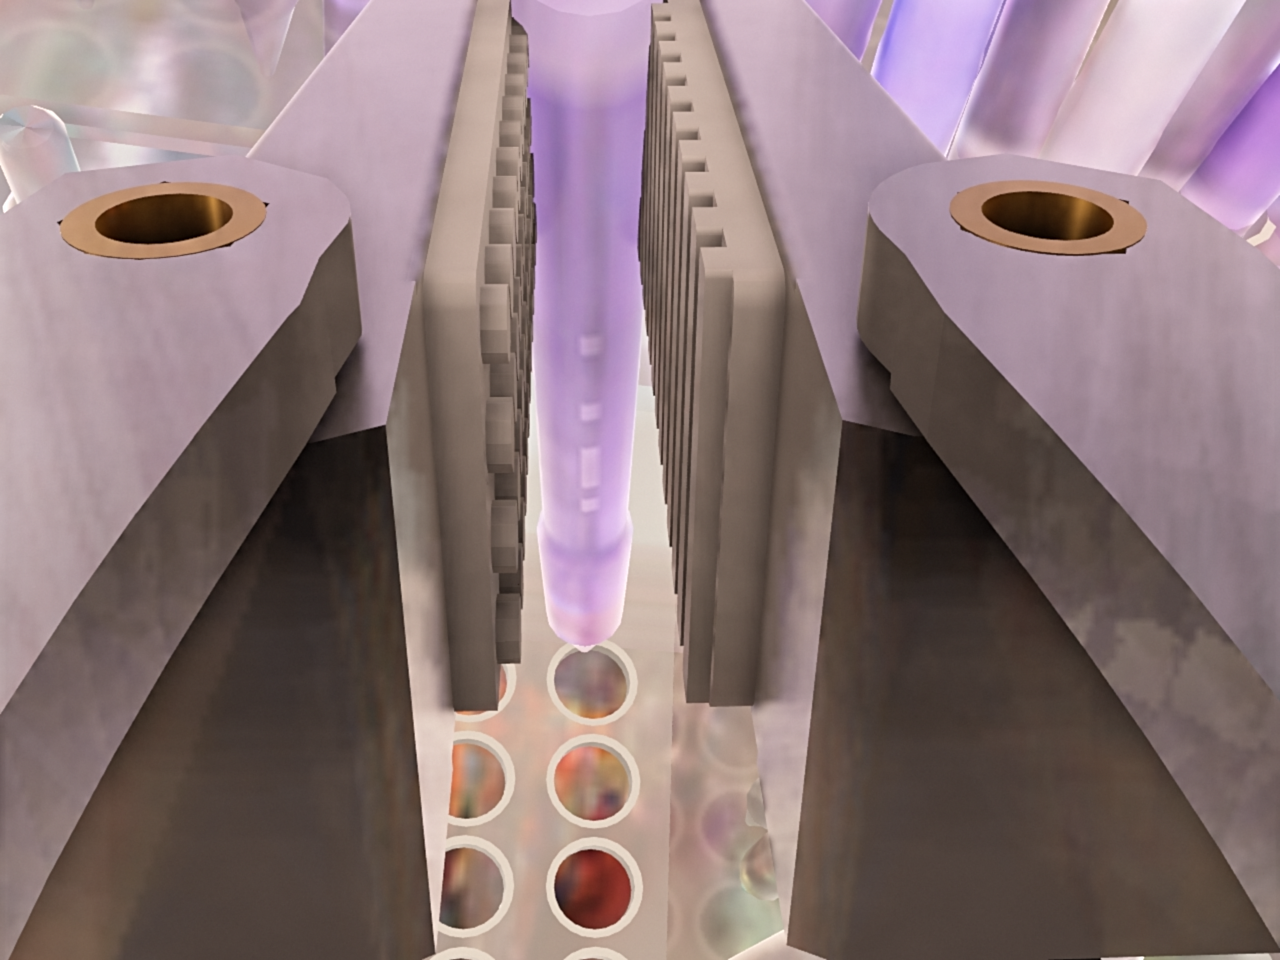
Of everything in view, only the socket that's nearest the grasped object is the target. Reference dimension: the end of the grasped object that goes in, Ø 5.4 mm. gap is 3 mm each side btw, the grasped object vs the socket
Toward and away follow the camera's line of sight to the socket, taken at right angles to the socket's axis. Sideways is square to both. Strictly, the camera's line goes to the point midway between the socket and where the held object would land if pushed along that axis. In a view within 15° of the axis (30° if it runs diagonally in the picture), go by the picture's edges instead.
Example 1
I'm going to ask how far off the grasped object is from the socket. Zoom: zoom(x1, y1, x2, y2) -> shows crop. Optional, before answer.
zoom(480, 560, 680, 760)
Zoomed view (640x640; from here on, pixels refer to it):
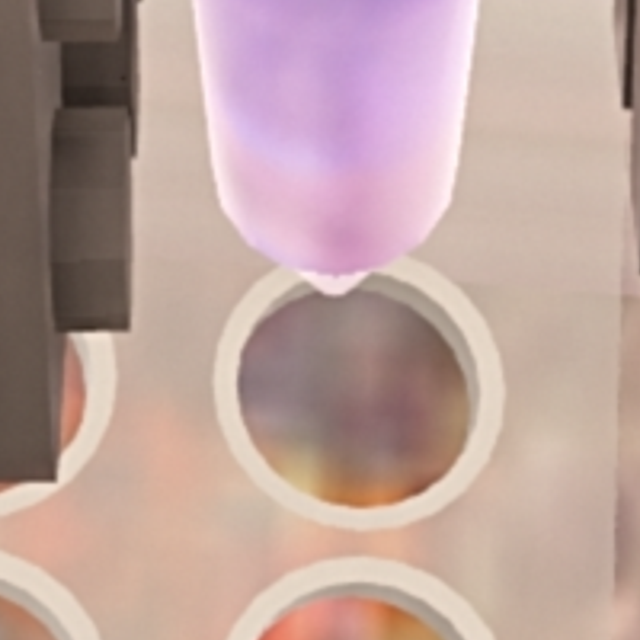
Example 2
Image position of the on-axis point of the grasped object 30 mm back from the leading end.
(335, 38)
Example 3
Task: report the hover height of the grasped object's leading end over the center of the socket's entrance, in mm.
6.3 mm
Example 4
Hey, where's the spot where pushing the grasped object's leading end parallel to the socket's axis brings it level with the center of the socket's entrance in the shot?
(314, 323)
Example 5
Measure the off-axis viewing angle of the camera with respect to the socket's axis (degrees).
19 degrees
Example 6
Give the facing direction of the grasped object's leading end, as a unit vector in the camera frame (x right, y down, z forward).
[-0.04, 0.43, 0.90]
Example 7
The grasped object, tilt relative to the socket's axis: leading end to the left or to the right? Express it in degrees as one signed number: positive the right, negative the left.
8
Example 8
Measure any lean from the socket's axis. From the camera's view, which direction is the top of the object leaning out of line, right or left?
Left
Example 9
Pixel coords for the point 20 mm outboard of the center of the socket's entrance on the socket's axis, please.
(432, 248)
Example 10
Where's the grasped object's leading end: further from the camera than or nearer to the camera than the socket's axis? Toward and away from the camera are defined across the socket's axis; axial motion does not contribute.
further
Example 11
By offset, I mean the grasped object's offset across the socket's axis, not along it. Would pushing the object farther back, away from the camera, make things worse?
Yes
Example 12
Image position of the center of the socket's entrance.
(360, 386)
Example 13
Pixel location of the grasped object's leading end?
(334, 281)
